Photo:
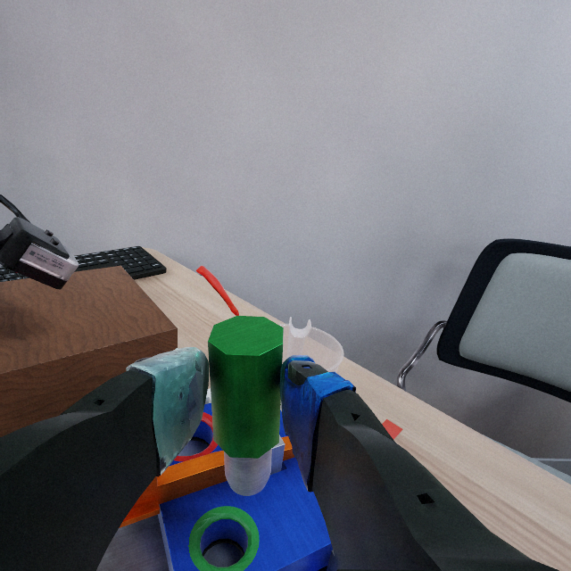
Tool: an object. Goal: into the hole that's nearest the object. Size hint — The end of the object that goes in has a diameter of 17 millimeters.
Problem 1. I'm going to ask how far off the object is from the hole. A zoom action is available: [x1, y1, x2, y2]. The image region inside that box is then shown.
[110, 291, 390, 571]
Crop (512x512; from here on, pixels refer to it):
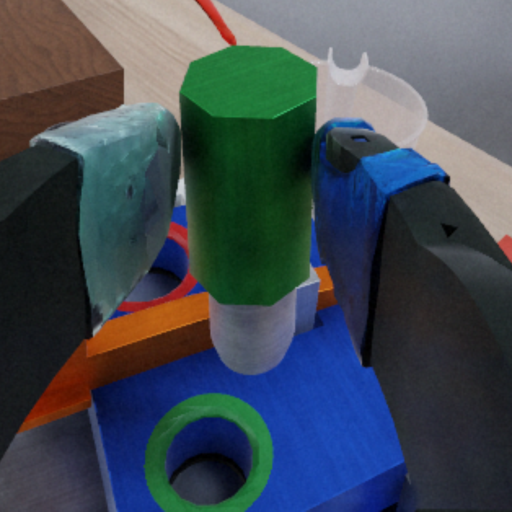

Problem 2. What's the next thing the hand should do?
Tilt the object's rear end 4° to the right, pivoting on its bottom. Shift the object 6.9 mm to the left and 5.6 mm toward the viewer. Then guide it straight in.

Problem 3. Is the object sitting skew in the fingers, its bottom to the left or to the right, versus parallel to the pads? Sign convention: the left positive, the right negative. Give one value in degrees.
-1
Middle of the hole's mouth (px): (209, 453)
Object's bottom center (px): (253, 343)
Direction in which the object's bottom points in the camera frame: [-0.04, 0.91, 0.42]
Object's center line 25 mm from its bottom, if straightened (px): (262, 251)
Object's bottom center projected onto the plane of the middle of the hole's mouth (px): (244, 428)
